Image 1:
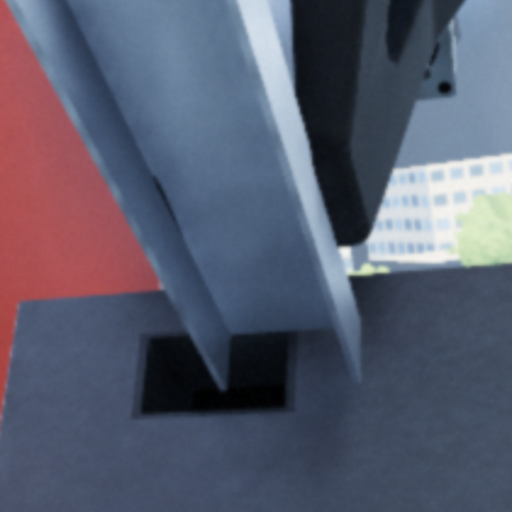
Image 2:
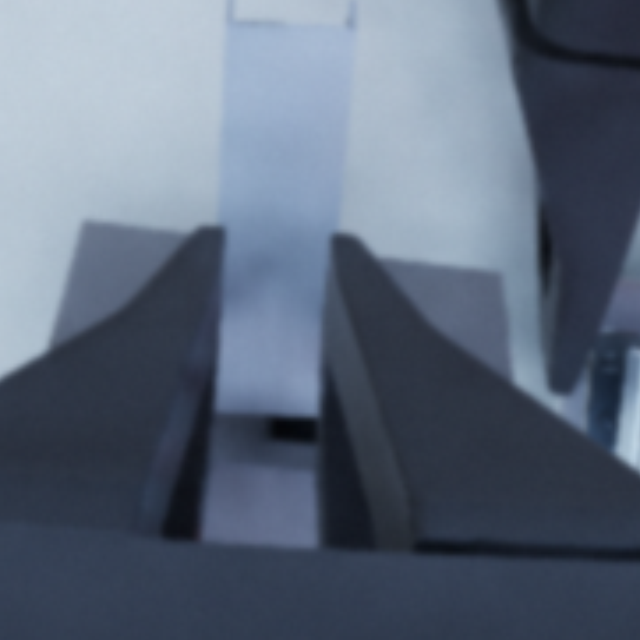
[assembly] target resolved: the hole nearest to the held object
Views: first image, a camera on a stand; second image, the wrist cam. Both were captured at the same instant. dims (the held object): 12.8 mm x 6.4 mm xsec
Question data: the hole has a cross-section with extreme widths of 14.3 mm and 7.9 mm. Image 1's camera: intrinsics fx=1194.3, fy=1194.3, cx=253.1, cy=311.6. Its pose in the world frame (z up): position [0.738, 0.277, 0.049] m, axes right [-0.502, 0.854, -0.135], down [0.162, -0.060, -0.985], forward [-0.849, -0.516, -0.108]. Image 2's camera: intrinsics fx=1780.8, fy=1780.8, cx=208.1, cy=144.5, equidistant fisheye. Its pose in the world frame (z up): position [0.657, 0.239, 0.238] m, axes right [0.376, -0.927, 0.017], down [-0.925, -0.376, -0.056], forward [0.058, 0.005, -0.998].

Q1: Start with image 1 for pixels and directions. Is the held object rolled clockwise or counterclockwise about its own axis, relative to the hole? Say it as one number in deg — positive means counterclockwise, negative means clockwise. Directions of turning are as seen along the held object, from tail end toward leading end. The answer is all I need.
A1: 1.7
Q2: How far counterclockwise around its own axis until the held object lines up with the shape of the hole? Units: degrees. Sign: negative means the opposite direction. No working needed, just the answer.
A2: -1.7
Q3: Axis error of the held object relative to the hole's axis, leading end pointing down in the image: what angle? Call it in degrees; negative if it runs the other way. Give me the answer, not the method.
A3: 4.5
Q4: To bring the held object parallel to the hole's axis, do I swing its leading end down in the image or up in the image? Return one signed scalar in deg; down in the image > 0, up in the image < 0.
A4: -4.5
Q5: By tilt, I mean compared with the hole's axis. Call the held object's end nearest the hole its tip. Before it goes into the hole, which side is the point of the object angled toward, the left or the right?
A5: It's angled toward the left.
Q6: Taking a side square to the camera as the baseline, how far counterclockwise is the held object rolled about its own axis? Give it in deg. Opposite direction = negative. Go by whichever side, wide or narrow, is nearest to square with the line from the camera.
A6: -21.7
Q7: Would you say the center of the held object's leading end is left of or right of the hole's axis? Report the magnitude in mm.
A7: Right, 8.3 mm
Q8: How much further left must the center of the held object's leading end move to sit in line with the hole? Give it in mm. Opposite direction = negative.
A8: 8.3
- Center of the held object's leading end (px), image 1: (290, 355)
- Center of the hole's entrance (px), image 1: (214, 371)
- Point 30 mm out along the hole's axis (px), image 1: (88, 219)
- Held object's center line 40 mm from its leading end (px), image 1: (169, 63)
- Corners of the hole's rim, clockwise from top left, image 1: (148, 338), (289, 328), (285, 407), (140, 414)
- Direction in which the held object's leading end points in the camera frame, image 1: [0.22, 0.49, 0.84]
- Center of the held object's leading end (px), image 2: (266, 395)
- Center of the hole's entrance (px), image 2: (333, 424)
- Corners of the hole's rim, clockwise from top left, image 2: (274, 396), (394, 411), (394, 453), (270, 438)
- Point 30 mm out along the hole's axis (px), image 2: (371, 206)
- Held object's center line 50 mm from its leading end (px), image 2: (291, 19)
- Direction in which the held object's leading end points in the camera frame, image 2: [-0.03, 0.83, 0.56]
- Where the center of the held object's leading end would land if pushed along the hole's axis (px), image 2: (263, 415)
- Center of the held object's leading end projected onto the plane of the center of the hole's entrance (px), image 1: (298, 367)
